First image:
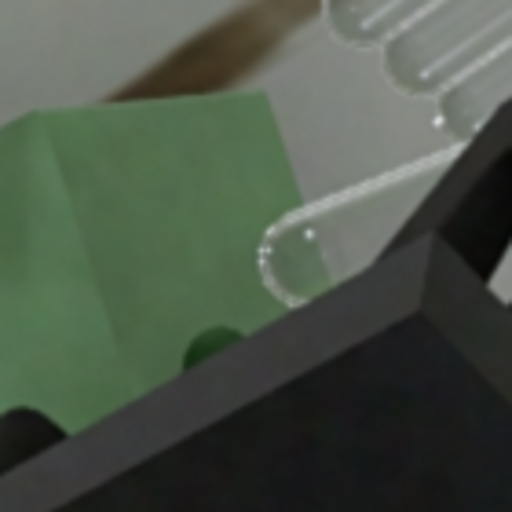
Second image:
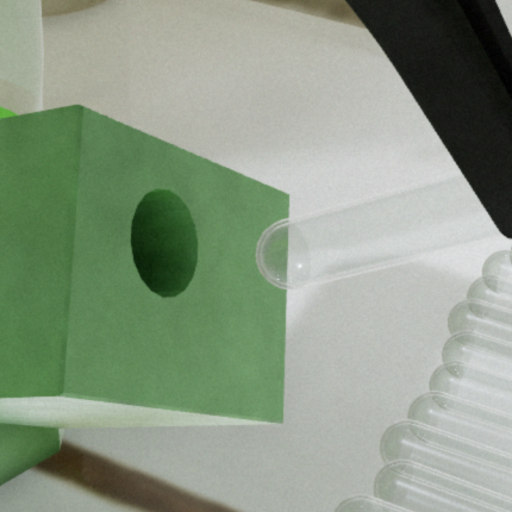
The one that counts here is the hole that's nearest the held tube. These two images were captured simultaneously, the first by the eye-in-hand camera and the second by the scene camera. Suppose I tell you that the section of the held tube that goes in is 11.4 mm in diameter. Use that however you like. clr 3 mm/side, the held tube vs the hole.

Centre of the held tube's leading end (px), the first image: (277, 271)
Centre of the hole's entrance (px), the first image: (234, 397)
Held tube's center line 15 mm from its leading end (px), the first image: (366, 237)
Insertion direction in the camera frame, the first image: [-0.76, 0.32, 0.56]
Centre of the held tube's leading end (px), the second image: (262, 262)
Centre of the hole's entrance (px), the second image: (165, 242)
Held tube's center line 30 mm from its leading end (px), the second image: (425, 219)
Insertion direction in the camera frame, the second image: [-0.87, 0.10, 0.48]
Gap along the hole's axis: 10.5 mm
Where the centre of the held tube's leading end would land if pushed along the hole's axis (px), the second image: (208, 267)
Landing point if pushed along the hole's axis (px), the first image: (211, 299)

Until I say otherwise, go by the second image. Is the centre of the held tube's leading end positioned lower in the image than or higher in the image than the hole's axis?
Lower

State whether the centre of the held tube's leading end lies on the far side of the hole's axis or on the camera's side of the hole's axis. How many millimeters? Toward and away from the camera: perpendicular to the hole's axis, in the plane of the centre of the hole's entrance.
Far side, 11.1 mm

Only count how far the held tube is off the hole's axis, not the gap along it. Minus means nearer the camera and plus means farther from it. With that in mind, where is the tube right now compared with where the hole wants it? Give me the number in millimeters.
+11.1 mm

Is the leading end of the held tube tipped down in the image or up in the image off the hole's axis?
Down

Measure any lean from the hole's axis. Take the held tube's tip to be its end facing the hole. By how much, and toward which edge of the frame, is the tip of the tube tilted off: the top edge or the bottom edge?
7.8° toward the bottom edge

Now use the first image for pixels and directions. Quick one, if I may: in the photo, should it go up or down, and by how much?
Down, 11.7 mm

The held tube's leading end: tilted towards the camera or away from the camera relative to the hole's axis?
Away

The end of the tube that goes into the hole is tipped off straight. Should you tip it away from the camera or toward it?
toward
